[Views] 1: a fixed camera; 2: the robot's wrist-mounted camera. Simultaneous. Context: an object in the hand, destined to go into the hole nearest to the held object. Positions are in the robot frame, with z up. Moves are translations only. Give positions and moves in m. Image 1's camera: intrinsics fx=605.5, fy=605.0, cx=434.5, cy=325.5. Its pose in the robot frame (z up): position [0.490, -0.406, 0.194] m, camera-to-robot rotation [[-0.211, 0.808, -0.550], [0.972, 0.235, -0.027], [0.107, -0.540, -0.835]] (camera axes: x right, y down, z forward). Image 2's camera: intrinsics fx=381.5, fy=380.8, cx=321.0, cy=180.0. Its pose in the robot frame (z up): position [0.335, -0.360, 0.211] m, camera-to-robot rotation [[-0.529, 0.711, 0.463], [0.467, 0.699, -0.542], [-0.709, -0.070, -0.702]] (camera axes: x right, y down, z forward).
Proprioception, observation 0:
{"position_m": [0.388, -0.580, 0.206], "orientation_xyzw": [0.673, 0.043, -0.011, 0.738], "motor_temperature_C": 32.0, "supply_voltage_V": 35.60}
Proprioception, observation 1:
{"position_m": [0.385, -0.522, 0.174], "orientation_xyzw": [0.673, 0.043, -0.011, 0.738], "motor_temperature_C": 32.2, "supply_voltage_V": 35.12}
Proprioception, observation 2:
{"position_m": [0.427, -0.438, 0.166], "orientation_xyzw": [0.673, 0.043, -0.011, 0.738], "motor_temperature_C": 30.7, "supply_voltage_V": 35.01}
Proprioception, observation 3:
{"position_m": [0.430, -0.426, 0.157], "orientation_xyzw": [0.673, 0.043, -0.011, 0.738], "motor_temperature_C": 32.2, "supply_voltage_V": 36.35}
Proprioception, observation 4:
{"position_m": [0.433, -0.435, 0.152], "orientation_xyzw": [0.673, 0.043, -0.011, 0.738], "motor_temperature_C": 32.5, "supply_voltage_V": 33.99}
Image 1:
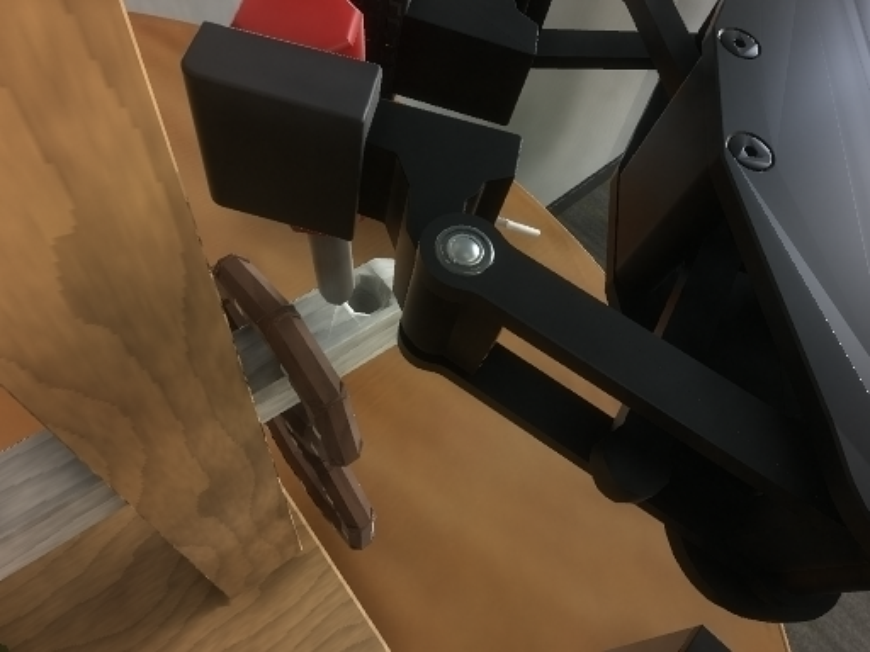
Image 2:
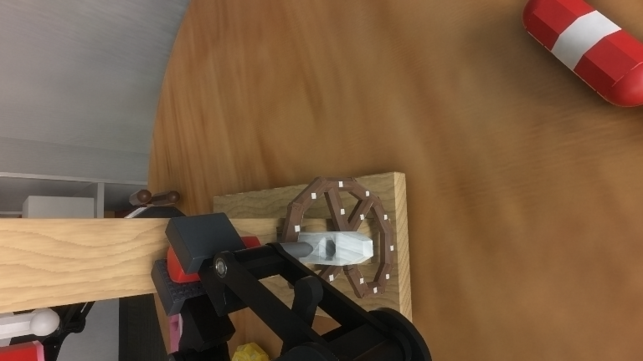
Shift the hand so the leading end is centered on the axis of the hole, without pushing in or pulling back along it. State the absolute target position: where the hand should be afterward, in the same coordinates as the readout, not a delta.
[0.428, -0.431, 0.152]

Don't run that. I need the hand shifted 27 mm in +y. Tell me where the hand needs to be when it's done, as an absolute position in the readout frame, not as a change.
[0.433, -0.408, 0.152]

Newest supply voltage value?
33.99 V
